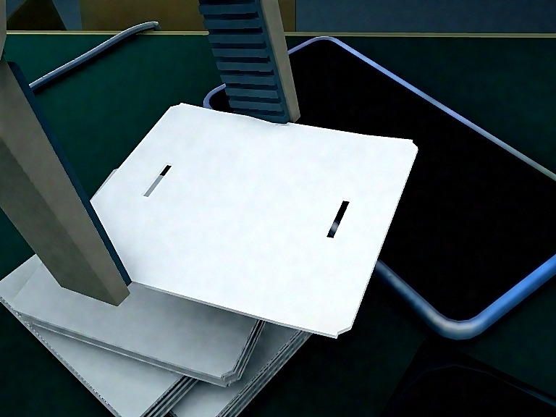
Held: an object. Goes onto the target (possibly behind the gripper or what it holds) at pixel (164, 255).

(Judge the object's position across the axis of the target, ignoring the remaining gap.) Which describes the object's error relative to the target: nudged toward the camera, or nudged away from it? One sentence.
It's nudged toward the camera.

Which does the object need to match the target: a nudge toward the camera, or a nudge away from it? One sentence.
It needs a nudge away from the camera.

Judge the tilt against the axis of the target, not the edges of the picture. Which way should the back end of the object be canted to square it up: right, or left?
It should be canted left.

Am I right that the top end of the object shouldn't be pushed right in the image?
Yes

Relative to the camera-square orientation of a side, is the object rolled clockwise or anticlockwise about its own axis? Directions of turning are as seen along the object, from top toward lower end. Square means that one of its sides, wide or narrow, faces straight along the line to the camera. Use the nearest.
clockwise

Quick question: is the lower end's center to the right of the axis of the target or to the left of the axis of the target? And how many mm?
26.6 mm right

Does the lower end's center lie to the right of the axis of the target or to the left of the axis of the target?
right

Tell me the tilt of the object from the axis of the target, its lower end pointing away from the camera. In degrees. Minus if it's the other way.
-3

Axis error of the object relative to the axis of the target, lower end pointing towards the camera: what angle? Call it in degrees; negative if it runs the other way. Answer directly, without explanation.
+3

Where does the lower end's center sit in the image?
(243, 200)

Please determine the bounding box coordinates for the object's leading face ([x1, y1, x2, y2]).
[68, 109, 398, 336]

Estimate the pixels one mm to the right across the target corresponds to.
3.1

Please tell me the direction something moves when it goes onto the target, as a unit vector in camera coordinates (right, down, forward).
[0.12, 0.67, 0.74]

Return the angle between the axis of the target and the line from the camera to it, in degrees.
42

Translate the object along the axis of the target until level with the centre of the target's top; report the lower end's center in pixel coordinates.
(263, 281)

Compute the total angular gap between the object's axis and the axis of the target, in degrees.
3
